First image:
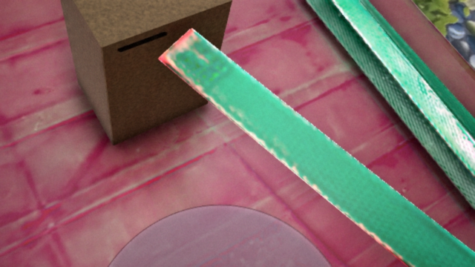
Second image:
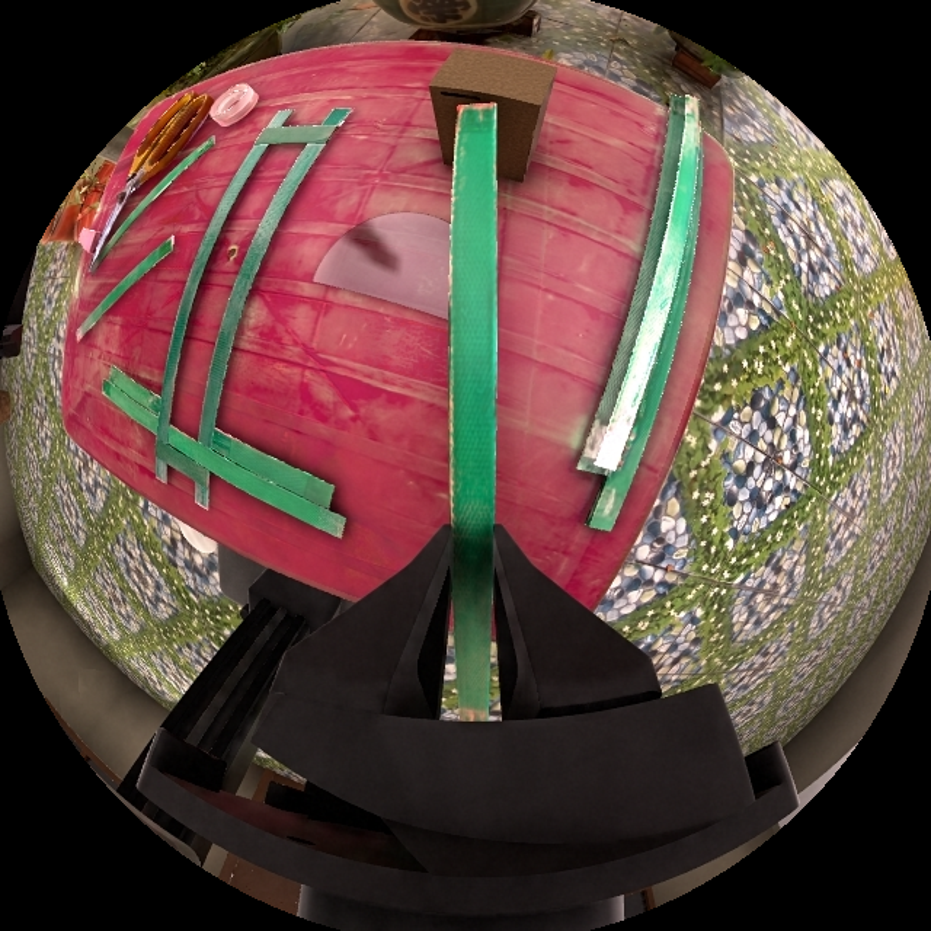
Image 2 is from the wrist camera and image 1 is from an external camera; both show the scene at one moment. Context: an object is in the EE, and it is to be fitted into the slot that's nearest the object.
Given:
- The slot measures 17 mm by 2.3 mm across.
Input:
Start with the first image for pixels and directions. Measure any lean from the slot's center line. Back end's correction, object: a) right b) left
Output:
b

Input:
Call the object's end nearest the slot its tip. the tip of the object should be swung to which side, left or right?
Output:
right

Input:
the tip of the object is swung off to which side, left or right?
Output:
left

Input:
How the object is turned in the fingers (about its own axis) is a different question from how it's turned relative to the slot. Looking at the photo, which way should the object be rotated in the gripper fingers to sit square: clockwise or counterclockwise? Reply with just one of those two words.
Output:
clockwise

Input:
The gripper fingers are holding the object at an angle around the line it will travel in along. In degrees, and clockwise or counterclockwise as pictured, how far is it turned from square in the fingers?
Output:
6 degrees, counterclockwise

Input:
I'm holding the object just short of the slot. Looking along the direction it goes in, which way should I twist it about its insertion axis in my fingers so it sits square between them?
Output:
Clockwise

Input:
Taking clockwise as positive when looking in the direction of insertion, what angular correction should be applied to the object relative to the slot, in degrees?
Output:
7°

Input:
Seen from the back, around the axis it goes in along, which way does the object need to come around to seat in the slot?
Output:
Clockwise

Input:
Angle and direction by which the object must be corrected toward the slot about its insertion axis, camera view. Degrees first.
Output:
7° clockwise

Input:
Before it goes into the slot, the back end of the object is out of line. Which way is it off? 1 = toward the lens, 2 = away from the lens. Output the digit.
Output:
2

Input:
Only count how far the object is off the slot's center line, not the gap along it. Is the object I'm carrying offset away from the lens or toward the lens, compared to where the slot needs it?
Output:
It's offset away from the lens.

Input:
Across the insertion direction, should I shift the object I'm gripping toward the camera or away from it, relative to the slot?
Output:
I should shift it toward the camera.

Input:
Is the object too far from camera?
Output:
Yes

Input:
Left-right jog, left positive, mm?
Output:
8.2 mm

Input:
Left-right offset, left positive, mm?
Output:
-8.2 mm

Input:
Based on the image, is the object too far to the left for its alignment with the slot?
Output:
No
